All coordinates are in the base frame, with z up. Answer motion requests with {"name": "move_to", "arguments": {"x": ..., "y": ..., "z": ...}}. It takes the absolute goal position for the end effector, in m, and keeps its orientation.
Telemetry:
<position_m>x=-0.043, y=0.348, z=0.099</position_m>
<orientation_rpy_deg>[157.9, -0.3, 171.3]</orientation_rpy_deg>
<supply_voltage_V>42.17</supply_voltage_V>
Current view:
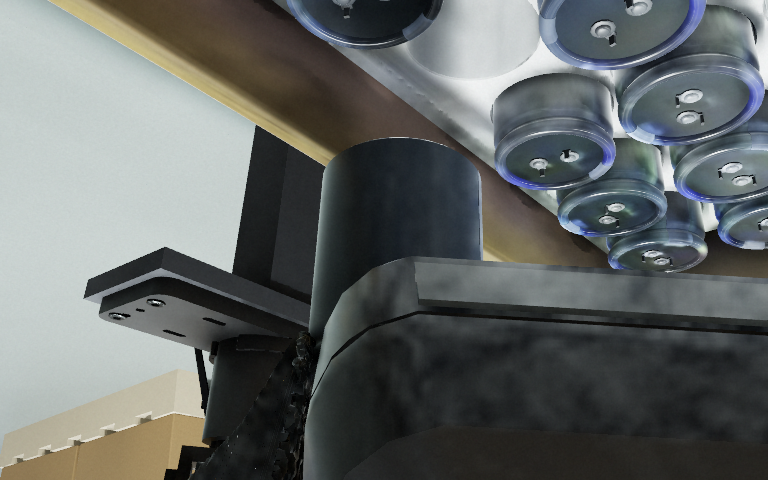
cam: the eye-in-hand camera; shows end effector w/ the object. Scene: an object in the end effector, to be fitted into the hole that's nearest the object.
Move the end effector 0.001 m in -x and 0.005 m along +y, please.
{"name": "move_to", "arguments": {"x": -0.044, "y": 0.353, "z": 0.099}}
